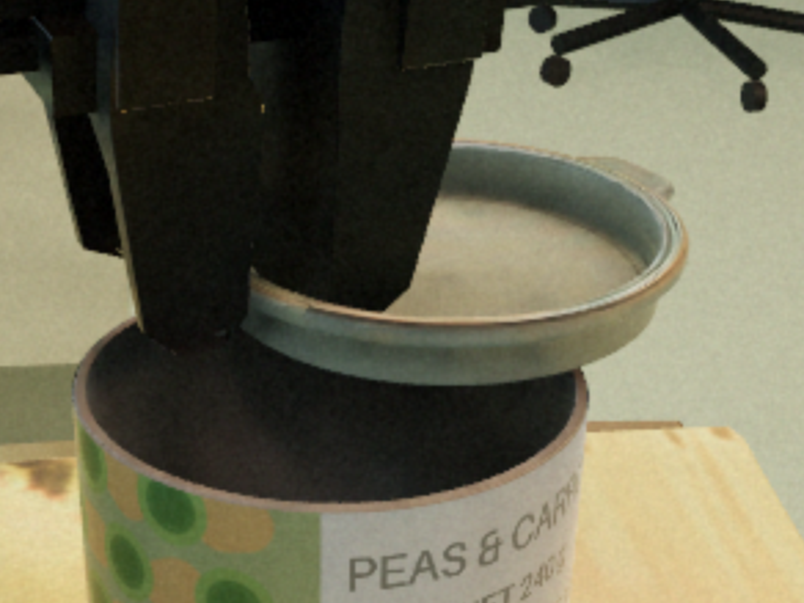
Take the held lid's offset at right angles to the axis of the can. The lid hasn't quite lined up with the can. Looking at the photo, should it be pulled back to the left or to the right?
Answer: It should be pulled back to the left.

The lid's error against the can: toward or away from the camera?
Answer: Away
